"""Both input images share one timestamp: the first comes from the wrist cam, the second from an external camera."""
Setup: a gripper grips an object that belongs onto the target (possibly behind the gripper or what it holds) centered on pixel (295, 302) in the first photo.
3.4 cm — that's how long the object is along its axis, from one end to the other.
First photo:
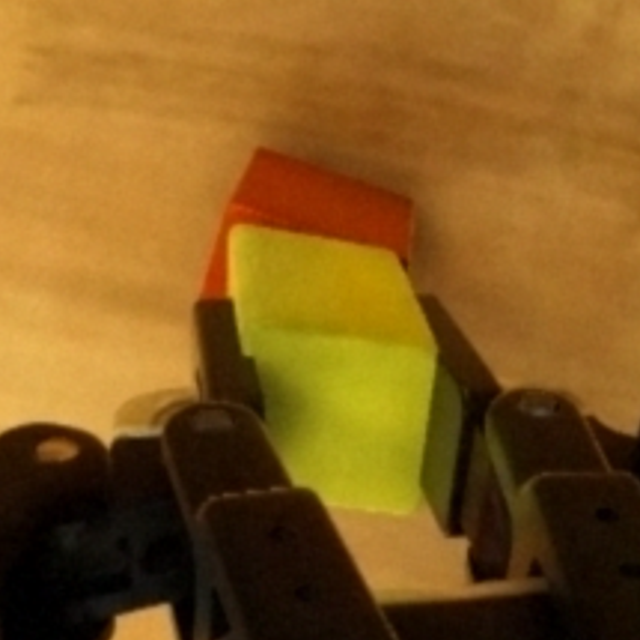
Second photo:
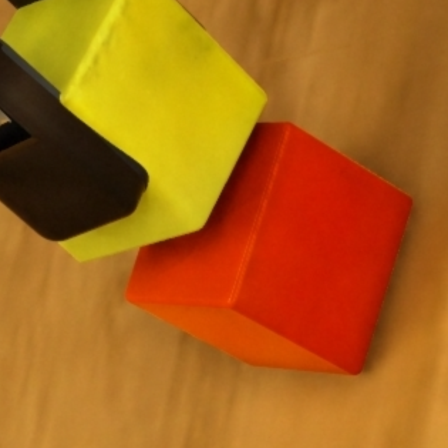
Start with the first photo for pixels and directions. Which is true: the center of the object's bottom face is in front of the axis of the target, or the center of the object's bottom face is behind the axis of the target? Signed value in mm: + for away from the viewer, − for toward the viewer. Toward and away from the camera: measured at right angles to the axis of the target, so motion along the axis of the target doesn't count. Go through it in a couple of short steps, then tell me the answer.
The first photo: leading end at (310, 313), target at (295, 302)
The second photo: leading end at (174, 180), target at (203, 211)
Let g be the gap along the axis, d the offset away from the first photo's camera, and s the offset to the right in the first photo
s ≈ 3.0 mm
In the first photo it looks 1.0 mm out along the axis: 0.43 g + 0.9 d - 0.02 s = 1.0
In the second photo it looks 6.7 mm out along the axis: 0.79 g - 0.57 d + 0.23 s = 6.7
Solving: g = 6.3 mm, d = -1.8 mm
Answer: -1.8
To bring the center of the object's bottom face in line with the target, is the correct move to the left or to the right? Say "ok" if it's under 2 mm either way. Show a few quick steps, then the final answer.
Leading end at (310, 313), target at (295, 302)
Gap along the axis ≈ 6.3 mm
Pushed straight on, it lands at (314, 297)
Its miss has a component of 17.2 px to the right
Scale that way ≈ 5.77 px/mm
Offset = 17.2 / 5.77 = 3.0 mm
Answer: left
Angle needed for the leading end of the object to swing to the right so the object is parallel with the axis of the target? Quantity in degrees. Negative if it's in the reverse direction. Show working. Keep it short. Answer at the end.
Leading end at (310, 313)
30 mm back along its center line: (336, 410)
If it were straight, that would be at (287, 402)
The difference has a component of 50.1 px to the right
At about 6.93 px/mm, that's 50.1 / 6.93 = 7.2 mm
Its rear end leans asin(7.2 / 30) = 14° that way, so its leading end points to the left
Answer: 14
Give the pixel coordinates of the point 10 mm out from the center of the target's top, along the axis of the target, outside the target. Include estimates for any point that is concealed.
(287, 327)
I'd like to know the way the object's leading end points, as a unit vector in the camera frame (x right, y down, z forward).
[0.02, -0.47, 0.88]
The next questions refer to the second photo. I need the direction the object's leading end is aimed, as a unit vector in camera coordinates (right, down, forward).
[0.60, 0.59, 0.54]
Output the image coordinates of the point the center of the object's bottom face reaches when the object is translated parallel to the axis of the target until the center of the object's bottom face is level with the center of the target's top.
(200, 195)
